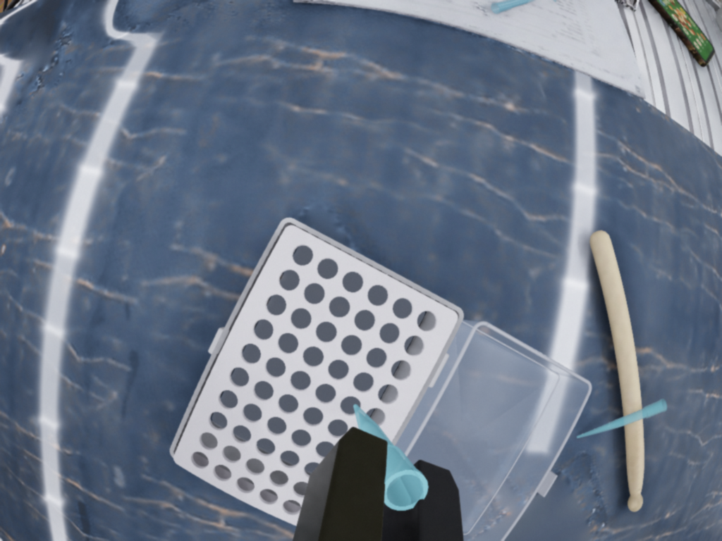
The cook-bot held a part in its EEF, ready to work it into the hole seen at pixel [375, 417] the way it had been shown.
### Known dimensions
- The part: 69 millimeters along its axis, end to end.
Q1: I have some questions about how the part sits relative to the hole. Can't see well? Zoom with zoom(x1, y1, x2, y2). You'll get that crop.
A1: zoom(310, 370, 420, 480)
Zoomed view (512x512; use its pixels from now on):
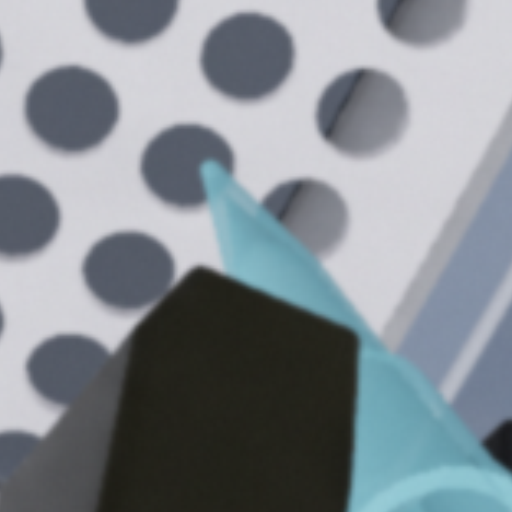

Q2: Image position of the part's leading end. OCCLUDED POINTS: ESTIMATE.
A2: (210, 169)

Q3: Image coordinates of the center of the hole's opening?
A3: (302, 223)

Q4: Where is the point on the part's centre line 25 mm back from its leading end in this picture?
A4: (263, 260)

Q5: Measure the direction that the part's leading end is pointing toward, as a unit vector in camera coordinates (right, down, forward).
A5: [-0.15, 0.12, 0.98]

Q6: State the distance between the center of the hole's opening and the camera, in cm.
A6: 14.1 cm

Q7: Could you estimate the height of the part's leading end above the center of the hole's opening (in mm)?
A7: 1.6

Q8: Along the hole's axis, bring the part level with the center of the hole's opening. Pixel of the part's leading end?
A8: (209, 163)

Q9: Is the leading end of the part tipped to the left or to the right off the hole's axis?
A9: left

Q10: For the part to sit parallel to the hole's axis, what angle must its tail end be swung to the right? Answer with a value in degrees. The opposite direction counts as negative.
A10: -5

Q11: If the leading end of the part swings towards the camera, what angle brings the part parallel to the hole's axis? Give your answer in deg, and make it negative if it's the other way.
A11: +1

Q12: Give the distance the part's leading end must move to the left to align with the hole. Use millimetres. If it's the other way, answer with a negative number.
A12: -6.0

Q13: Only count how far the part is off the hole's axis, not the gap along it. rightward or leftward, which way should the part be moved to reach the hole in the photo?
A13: rightward

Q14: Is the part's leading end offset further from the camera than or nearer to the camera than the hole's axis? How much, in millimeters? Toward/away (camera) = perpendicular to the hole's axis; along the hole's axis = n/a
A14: 7.1 mm nearer

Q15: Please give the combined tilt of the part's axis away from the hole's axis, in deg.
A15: 5
